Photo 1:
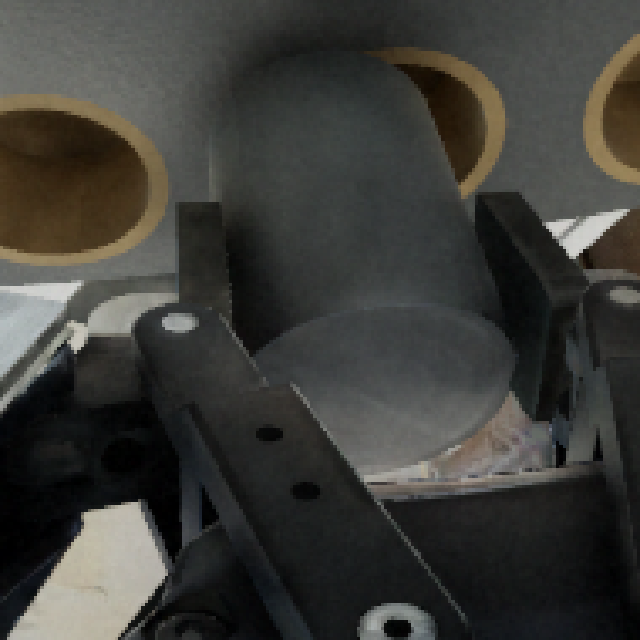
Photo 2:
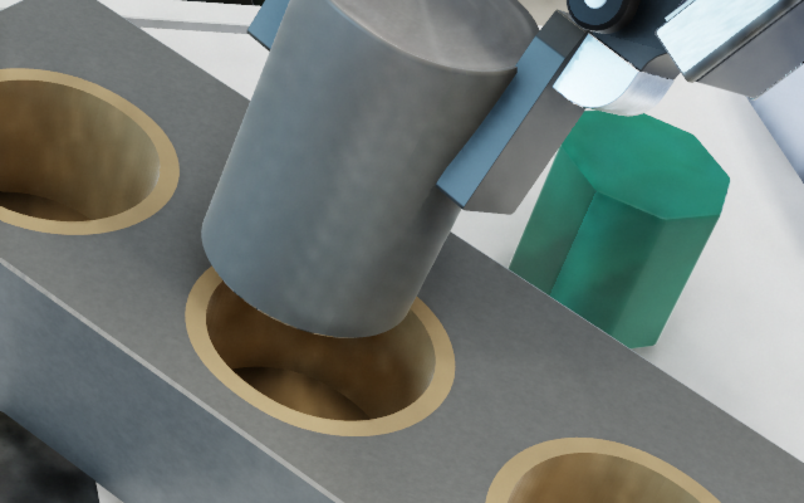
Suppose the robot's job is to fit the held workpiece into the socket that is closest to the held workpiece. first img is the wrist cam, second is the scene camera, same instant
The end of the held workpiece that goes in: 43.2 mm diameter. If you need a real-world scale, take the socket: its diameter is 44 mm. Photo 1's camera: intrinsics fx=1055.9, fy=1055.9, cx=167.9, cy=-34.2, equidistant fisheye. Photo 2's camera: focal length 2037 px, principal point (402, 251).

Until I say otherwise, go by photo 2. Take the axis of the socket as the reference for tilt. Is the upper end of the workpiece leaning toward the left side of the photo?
No
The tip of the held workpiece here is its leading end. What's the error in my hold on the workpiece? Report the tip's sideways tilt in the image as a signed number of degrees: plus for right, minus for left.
-5°
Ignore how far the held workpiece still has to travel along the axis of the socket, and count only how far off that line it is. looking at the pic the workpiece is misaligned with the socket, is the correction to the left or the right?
to the right
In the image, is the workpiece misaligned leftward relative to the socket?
Yes
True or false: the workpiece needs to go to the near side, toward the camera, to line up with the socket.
True
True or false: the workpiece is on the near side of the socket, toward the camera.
False
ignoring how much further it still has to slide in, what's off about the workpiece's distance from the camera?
it's too far
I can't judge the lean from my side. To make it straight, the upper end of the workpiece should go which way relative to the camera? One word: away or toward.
toward
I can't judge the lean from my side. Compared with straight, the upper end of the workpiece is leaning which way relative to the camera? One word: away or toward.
away
